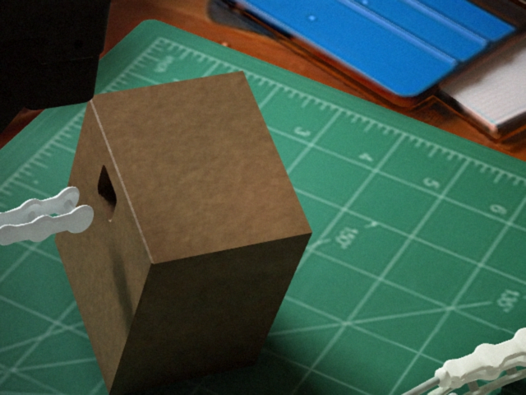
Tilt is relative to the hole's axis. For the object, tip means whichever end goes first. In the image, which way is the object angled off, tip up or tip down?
Tip up
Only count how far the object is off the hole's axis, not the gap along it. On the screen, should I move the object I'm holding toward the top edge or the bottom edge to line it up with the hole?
top
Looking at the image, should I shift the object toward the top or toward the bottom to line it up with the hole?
Shift it toward the top of the image.
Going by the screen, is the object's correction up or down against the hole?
The correction is up on the screen.
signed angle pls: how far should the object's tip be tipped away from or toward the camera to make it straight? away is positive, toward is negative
-14.1°
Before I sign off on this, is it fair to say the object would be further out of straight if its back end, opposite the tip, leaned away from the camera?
No
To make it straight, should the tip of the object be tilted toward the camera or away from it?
The tip should be tilted 14.1° toward the camera.
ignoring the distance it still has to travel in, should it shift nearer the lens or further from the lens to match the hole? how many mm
nearer the lens, 5.8 mm
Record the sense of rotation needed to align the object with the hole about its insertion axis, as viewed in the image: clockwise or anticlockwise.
clockwise
